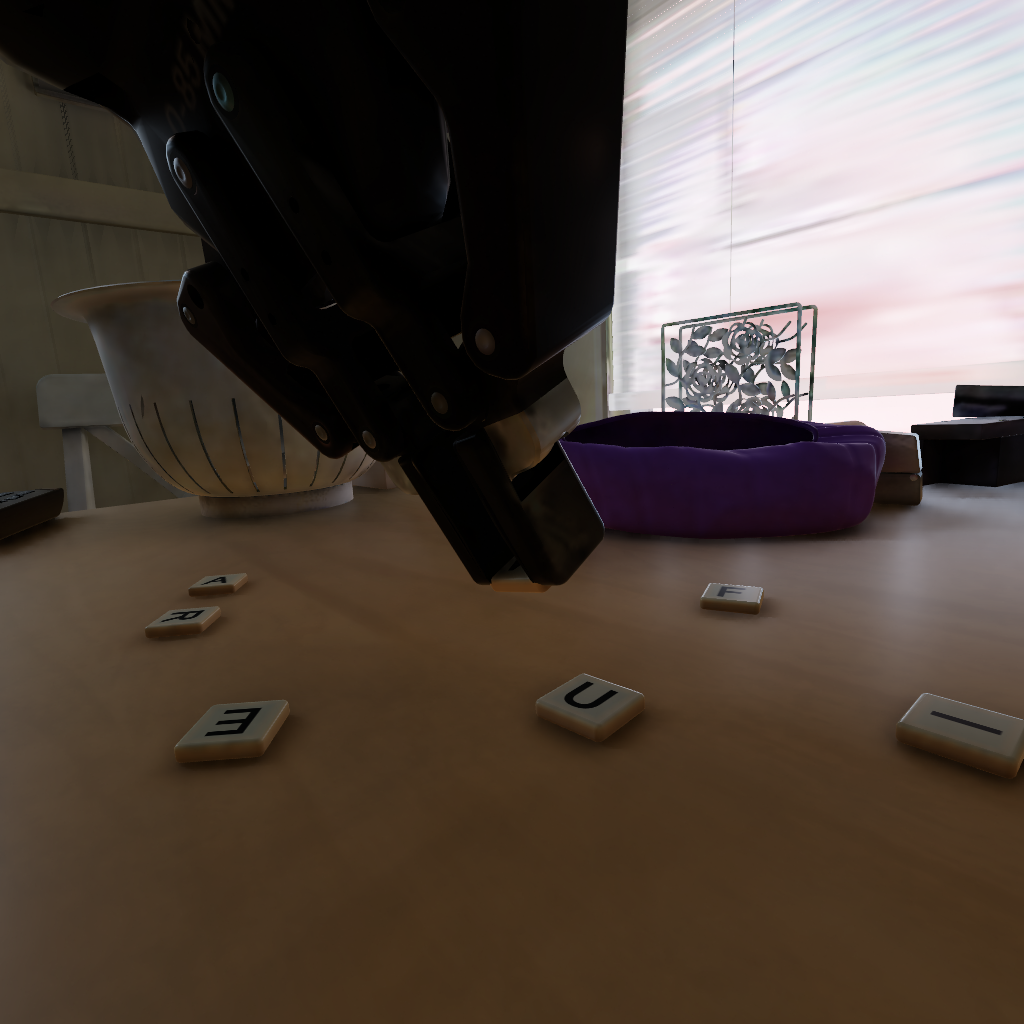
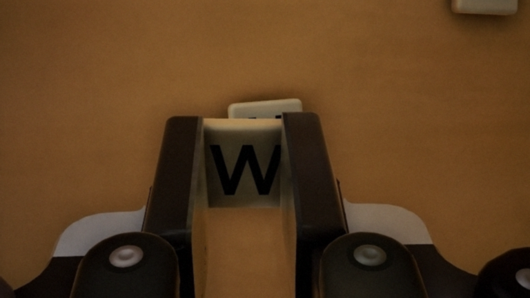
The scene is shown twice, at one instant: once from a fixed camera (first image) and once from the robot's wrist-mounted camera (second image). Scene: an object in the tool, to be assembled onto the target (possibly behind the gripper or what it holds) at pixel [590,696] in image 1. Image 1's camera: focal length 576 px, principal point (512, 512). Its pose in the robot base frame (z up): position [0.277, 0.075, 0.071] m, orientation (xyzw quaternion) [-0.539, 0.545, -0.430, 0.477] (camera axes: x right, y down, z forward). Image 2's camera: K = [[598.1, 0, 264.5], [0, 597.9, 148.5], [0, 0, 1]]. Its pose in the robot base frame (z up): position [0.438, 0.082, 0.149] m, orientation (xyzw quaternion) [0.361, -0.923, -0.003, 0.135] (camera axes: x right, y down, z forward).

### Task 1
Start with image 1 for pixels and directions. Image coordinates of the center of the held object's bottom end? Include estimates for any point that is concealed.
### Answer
(542, 570)
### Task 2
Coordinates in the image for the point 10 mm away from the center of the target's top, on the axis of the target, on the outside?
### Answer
(588, 656)
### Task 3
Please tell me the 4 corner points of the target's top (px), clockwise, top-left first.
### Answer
(532, 699), (582, 670), (647, 693), (599, 728)
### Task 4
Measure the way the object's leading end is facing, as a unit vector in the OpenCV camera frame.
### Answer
[0.46, 0.85, 0.27]
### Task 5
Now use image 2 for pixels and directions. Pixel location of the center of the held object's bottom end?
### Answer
(245, 159)
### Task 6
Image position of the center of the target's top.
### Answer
(269, 138)
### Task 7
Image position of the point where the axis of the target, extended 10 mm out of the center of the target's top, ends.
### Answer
(280, 142)
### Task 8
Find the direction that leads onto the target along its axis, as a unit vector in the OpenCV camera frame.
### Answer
[-0.25, -0.10, 0.96]
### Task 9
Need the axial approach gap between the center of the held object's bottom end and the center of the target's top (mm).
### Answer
28.4 mm
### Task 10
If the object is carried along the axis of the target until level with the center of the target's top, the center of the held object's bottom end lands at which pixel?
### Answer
(220, 145)
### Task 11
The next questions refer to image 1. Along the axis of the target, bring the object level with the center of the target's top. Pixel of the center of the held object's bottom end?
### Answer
(547, 681)
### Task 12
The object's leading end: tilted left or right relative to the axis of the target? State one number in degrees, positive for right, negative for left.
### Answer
23
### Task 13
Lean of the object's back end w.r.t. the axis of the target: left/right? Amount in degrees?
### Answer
Left, 23°
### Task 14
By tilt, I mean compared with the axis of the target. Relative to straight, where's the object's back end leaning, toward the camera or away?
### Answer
It's leaning toward the camera.
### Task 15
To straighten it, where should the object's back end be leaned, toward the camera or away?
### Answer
It should be leaned away from the camera.
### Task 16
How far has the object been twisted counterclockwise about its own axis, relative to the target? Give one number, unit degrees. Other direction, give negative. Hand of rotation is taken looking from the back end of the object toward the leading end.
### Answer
-2
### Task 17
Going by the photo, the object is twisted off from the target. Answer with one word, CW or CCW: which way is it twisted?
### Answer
CW
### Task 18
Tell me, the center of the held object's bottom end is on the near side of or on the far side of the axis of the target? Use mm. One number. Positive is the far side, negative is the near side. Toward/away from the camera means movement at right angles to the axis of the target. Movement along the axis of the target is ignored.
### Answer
7.7
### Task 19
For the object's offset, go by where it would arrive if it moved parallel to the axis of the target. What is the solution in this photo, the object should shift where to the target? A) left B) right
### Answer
B
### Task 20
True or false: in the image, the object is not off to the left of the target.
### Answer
False
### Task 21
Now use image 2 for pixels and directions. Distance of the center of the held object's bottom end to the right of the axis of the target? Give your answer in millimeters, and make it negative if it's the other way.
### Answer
-12.5
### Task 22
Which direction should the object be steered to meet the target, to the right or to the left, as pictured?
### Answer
It should be steered to the right.
